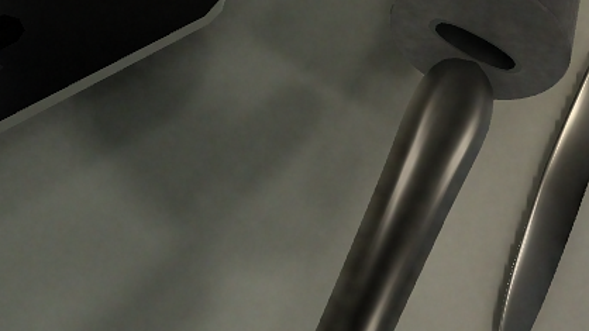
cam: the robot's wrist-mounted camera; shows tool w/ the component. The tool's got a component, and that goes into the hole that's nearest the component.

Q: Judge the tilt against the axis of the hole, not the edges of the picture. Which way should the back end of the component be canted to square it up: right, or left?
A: It should be canted right.

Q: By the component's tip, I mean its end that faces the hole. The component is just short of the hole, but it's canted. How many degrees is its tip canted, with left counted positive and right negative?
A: -4°

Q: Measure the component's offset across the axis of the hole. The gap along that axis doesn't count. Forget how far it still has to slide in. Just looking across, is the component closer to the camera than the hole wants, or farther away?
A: farther away

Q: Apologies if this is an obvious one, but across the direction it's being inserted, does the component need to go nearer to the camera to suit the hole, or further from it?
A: nearer

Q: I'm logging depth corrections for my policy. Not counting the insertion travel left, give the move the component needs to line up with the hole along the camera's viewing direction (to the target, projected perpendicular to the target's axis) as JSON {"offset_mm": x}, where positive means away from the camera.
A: {"offset_mm": -2.7}
